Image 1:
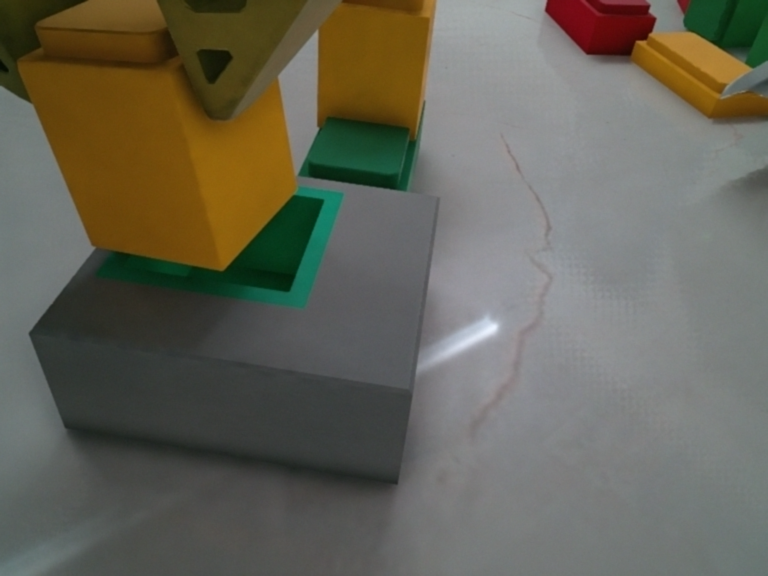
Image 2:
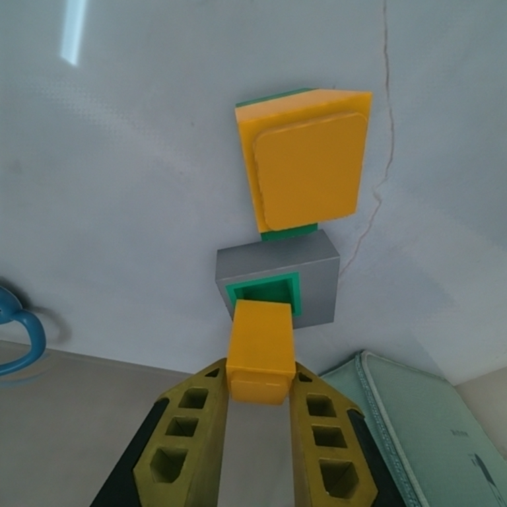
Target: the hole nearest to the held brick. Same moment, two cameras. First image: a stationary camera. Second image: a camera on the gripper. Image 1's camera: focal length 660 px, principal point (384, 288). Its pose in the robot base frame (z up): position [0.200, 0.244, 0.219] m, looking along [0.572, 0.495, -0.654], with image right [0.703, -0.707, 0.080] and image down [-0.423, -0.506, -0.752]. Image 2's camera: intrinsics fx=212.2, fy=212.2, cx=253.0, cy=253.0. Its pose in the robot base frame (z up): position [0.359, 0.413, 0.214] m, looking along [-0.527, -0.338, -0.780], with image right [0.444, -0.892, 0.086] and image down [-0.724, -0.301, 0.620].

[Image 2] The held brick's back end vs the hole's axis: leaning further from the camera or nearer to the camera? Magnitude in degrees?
Nearer, 1°
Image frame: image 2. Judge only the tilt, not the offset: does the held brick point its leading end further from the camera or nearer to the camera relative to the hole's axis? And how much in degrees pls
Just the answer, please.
Further, 1°
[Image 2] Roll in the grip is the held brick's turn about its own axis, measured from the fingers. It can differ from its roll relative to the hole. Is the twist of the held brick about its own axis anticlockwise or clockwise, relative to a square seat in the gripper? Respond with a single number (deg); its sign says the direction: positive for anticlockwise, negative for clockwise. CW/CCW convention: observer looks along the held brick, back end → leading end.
-5
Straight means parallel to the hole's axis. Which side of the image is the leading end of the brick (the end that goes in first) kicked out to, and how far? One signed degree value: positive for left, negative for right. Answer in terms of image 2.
-9°
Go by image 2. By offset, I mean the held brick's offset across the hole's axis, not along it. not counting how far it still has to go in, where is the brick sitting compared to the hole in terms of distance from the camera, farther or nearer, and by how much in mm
farther, 6.2 mm
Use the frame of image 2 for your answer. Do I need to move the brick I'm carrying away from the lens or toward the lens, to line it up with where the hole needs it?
I need to move it toward the lens.
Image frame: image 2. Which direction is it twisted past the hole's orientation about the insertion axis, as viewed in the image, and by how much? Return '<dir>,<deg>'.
clockwise,13
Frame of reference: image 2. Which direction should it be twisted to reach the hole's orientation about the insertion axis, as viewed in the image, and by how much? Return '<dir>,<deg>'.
counterclockwise,13
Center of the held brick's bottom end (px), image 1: (199, 216)
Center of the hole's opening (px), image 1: (232, 230)
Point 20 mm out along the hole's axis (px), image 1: (225, 152)
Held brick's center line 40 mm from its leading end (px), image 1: (144, 25)
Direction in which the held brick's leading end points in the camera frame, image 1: [0.07, 0.78, 0.62]
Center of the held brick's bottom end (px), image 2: (261, 317)
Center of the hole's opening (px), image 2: (266, 301)
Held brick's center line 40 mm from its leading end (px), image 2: (258, 386)
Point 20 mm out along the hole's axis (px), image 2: (271, 329)
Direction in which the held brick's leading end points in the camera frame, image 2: [0.07, -0.62, 0.78]
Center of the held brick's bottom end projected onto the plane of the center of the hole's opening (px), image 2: (260, 308)
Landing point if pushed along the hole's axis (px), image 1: (202, 242)
